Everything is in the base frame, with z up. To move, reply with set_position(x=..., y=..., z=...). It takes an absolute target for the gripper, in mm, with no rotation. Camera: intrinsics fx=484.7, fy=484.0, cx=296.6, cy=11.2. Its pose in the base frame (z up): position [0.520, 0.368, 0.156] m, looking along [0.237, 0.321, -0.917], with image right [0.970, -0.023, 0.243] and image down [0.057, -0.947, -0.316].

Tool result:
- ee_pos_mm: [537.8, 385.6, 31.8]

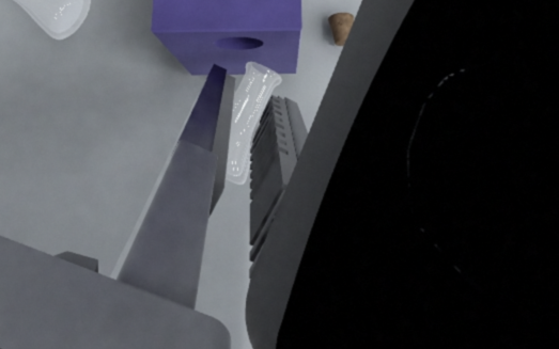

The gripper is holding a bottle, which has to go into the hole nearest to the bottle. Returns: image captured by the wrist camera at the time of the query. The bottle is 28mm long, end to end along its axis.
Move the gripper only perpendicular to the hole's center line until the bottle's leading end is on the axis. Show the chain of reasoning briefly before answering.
Now at [537.8, 385.6, 31.8]
Move by [-8.2, 0.0, 8.8]
x: 537.8 - 8.2 = 529.6
y: 385.6 + 0.0 = 385.6
z: 31.8 + 8.8 = 40.6
=> set_position(x=529.6, y=385.6, z=40.6)

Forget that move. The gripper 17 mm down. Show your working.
Now at [537.8, 385.6, 31.8]
Move by [0.0, 0.0, -17.0]
x: 537.8 + 0.0 = 537.8
y: 385.6 + 0.0 = 385.6
z: 31.8 - 17.0 = 14.8
=> set_position(x=537.8, y=385.6, z=14.8)
